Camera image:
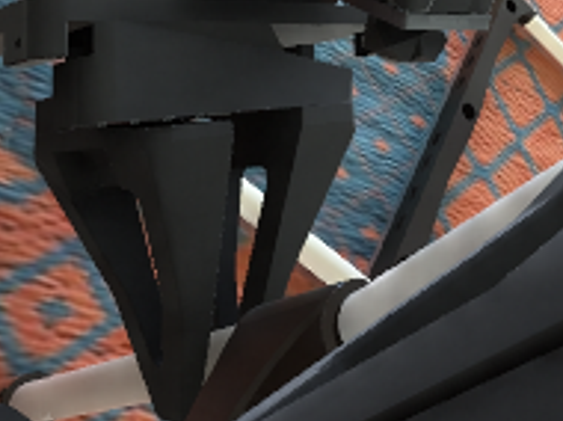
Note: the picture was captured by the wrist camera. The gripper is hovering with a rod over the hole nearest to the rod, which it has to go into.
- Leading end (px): [367, 323]
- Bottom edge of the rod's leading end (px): [374, 357]
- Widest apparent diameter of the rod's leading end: 68 px
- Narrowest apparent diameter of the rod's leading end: 55 px
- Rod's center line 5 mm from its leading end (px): [379, 316]
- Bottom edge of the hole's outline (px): [364, 361]
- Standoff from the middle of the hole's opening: 2.8 mm
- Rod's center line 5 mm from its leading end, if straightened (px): [382, 319]
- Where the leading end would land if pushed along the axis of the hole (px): [358, 325]

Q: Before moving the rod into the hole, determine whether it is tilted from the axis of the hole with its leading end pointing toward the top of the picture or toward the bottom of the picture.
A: Down

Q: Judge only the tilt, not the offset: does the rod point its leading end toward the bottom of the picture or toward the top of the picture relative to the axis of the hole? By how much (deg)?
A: 9 deg down

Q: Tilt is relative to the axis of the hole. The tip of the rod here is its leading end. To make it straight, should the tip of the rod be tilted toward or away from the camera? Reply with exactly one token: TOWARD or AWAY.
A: TOWARD

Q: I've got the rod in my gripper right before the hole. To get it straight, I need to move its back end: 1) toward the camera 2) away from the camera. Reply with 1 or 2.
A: 2
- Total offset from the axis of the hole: 0.2 mm
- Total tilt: 11 deg
